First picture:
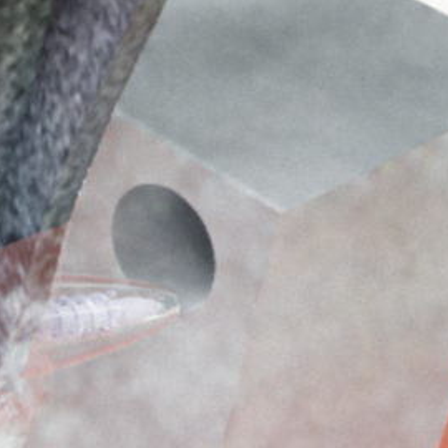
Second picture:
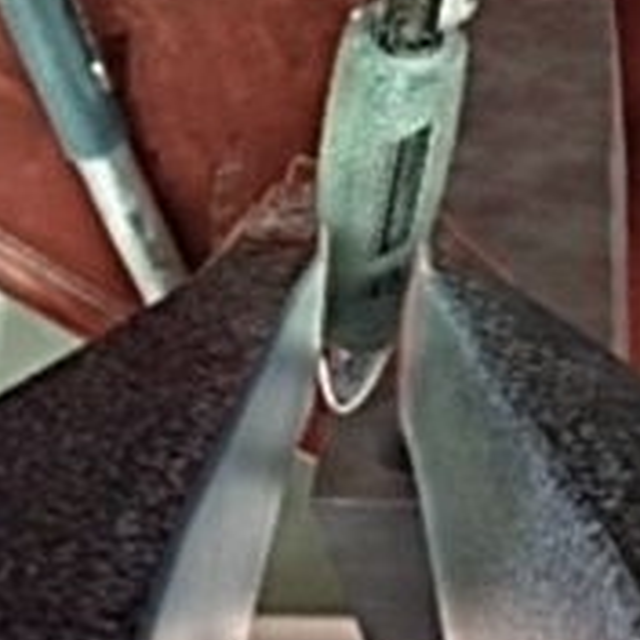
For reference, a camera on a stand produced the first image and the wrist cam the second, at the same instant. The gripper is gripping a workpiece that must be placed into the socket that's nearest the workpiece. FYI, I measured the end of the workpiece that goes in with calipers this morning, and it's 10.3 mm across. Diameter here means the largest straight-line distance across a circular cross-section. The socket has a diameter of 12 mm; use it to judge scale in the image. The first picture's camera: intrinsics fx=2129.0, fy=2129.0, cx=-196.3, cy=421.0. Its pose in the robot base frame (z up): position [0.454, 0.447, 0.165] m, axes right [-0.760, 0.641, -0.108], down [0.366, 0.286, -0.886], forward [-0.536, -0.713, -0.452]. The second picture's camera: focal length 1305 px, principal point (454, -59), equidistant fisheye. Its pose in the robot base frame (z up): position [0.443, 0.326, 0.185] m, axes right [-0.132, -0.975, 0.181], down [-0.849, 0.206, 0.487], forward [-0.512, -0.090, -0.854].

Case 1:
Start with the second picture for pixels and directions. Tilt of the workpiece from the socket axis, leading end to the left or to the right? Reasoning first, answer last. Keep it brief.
Leading end at (341, 401)
50 mm back along its center line: (397, 86)
If it were straight, that would be at (235, 41)
The difference has a component of 143.3 px to the right
At about 11.67 px/mm, that's 143.3 / 11.67 = 12.3 mm
Its rear end leans asin(12.3 / 50) = 14° that way, so its leading end points to the left
Final answer: left

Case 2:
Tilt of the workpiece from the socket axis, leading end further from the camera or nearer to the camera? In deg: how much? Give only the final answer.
further, 11°
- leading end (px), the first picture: (172, 305)
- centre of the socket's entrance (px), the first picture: (162, 248)
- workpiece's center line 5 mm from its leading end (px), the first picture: (122, 311)
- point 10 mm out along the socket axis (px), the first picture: (84, 286)
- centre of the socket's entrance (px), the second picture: (415, 431)
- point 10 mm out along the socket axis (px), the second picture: (401, 377)
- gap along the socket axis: 6.9 mm
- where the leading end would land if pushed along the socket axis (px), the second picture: (353, 438)
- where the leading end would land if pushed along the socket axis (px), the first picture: (226, 278)
